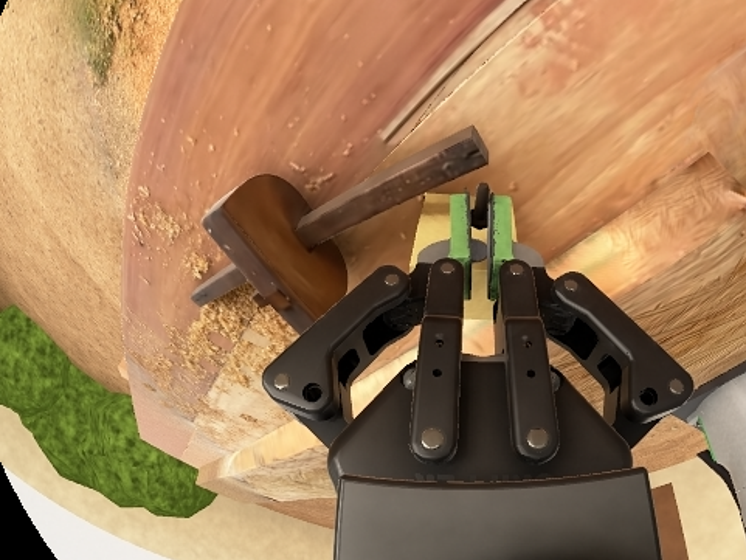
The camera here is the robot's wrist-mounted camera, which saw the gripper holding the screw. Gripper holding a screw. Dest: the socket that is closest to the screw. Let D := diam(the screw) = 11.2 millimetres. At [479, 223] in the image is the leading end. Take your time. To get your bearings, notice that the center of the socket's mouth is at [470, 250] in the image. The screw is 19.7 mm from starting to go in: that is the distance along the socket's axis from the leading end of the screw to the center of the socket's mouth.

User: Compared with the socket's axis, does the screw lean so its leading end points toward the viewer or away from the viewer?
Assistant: Away

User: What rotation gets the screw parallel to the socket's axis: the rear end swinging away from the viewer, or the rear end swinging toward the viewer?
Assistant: Away

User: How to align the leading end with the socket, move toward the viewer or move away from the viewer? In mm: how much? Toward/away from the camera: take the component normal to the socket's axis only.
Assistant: Away, 4.3 mm

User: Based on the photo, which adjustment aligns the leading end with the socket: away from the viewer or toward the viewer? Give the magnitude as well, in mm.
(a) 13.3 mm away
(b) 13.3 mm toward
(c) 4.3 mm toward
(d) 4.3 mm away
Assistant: d

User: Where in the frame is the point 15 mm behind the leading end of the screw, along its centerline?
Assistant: [482, 198]

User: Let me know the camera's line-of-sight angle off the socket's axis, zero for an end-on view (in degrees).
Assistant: 49°

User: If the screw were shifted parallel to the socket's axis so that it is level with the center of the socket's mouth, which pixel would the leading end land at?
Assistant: [475, 256]
